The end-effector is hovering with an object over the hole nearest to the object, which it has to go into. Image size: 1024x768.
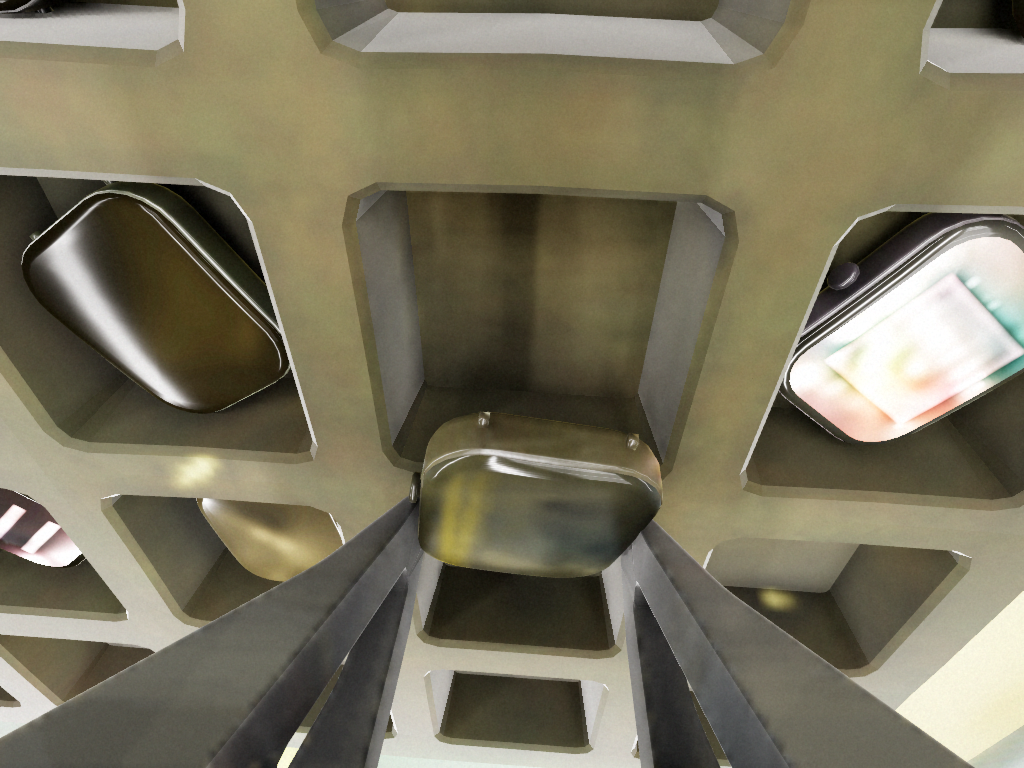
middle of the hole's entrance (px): [530, 363]
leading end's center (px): [530, 475]
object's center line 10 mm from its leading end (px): [528, 522]
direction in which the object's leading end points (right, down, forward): [0.06, -0.79, 0.61]
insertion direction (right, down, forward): [0.06, -0.63, 0.78]
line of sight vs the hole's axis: 37°
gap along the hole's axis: 8 mm
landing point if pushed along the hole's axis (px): [531, 446]
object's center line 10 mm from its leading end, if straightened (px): [528, 516]
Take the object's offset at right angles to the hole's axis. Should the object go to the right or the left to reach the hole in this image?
The left
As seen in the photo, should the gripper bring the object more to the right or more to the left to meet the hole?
It should bring it more to the left.
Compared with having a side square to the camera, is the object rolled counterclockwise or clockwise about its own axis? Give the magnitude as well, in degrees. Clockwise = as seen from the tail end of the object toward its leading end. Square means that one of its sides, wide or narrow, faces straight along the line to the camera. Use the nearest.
10° clockwise
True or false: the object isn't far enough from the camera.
False
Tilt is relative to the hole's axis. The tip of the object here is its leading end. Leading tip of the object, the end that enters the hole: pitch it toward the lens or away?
Away
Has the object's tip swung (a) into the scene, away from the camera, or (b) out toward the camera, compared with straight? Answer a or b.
b
